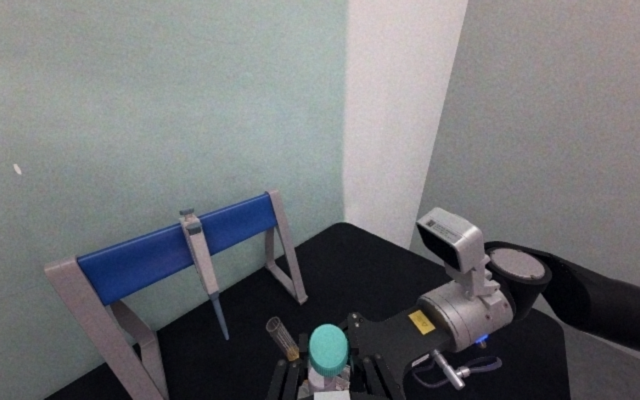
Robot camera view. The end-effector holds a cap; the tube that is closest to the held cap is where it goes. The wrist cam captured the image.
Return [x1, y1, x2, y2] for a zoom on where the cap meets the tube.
[270, 300, 370, 400]
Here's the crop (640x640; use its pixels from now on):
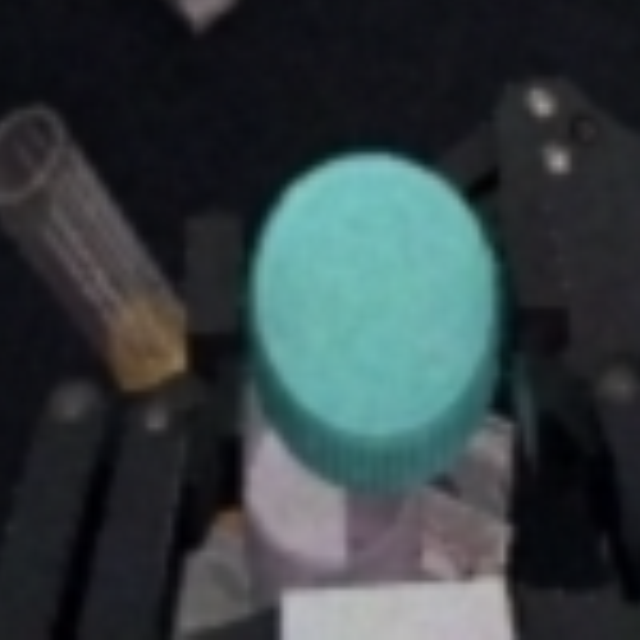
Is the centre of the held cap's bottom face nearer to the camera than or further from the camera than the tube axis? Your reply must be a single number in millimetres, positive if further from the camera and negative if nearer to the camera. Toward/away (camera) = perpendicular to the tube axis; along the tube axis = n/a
+1.3
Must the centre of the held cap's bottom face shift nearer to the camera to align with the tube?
Yes
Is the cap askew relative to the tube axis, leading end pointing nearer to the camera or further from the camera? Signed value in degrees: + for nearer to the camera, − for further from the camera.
-5.5
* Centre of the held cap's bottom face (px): (372, 330)
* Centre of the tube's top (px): (328, 440)
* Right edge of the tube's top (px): (426, 439)
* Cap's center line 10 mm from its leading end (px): (372, 298)
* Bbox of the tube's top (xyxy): [231, 330, 424, 568]
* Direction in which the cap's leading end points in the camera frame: [0.01, 0.85, 0.53]
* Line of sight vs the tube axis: 22.2°
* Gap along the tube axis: 26.5 mm
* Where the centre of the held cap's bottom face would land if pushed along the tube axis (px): (372, 429)
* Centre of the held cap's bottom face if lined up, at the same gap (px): (325, 342)
